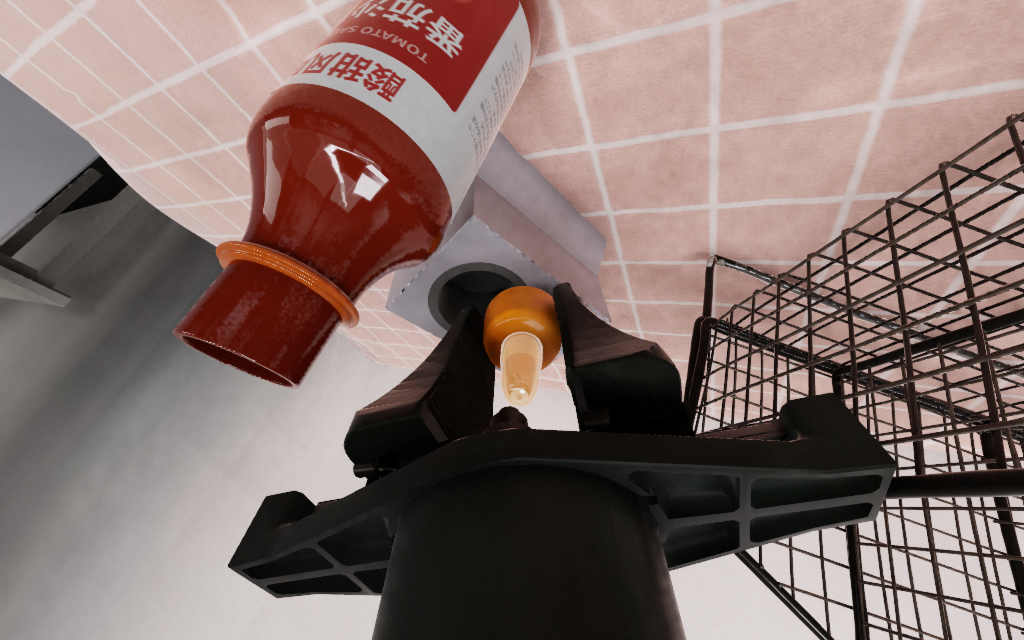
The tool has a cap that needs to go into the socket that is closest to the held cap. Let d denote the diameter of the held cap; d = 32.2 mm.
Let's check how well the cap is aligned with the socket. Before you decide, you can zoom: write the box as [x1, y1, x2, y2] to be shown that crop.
[350, 220, 650, 520]
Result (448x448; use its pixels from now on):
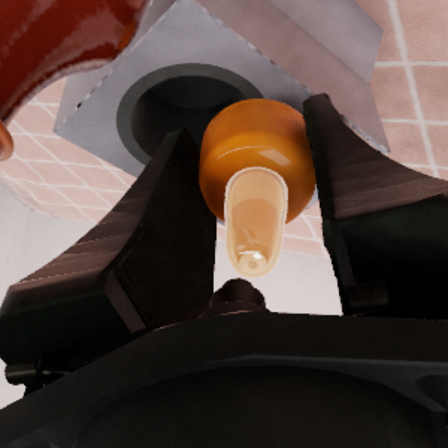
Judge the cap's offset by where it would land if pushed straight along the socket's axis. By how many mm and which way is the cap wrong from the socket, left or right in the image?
18.2 mm right
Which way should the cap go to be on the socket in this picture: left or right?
left
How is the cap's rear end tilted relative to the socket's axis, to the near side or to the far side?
near side
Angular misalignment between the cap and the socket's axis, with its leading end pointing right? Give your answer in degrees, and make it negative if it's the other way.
4.0
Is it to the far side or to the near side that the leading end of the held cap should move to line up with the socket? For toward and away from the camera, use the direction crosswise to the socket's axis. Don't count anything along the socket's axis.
near side
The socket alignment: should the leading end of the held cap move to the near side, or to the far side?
near side
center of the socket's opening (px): (194,126)
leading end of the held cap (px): (258,149)
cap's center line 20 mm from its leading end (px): (258,188)
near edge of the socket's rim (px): (189,75)
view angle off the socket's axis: 41.7°
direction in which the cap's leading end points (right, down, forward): [0.03, -0.50, 0.87]
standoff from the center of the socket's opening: 9.1 mm
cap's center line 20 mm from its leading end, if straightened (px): (263,203)
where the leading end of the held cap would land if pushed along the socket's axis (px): (256,127)
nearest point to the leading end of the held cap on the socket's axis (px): (193,147)
